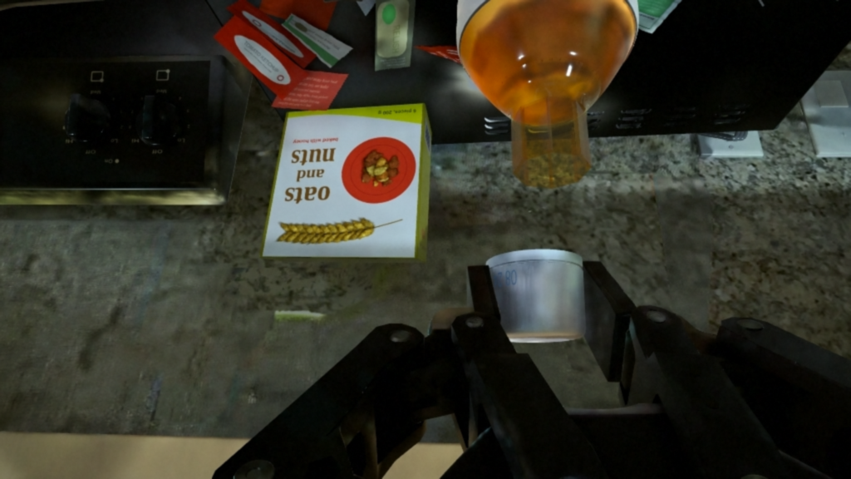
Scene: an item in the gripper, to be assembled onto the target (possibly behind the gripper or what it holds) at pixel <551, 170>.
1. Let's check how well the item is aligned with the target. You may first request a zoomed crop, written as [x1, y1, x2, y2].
[360, 90, 680, 410]
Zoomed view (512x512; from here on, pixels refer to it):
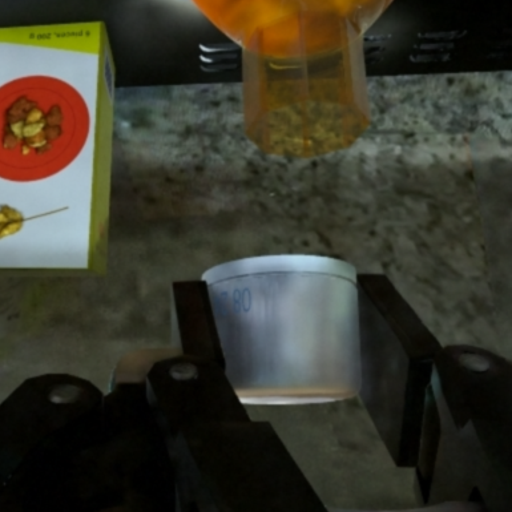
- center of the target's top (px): (306, 129)
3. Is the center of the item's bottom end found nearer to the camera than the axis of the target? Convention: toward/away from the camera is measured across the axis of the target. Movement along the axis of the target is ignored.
no
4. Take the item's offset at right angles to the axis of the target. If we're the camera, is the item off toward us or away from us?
away from us
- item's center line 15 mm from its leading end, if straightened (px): (281, 347)
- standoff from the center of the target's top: 30.1 mm
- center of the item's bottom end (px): (277, 275)
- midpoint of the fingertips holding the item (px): (271, 322)
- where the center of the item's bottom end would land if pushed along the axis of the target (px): (269, 146)
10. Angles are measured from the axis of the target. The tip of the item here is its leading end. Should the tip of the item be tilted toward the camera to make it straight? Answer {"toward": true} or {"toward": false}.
{"toward": false}
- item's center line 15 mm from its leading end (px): (281, 349)
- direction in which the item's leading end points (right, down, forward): [0.01, -0.95, 0.30]
